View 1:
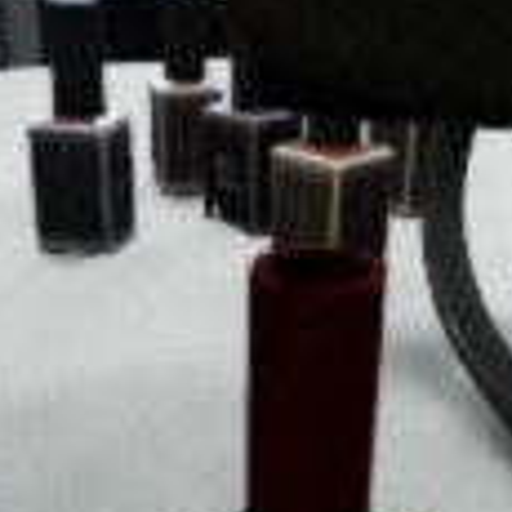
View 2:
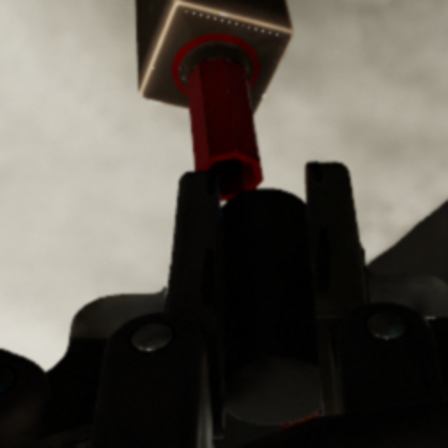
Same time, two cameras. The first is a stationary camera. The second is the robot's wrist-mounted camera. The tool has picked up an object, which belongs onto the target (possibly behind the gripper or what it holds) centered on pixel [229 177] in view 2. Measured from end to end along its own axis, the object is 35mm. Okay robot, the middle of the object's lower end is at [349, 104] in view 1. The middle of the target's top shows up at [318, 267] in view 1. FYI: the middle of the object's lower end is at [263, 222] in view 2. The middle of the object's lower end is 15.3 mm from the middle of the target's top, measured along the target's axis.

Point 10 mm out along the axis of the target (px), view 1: [323, 155]
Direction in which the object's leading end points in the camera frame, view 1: [-0.07, 0.93, 0.36]
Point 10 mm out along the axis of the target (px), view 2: [234, 216]
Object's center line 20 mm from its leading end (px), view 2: [270, 313]
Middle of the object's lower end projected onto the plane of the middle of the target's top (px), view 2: [254, 162]
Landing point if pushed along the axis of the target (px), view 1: [339, 290]
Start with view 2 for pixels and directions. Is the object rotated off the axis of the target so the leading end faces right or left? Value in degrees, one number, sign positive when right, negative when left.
+3.3
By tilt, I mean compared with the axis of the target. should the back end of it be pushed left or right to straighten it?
right
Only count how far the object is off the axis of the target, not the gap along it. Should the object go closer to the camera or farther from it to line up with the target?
Farther
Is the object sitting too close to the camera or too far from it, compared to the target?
Too close
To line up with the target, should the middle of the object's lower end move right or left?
Left
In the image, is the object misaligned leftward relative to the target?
No
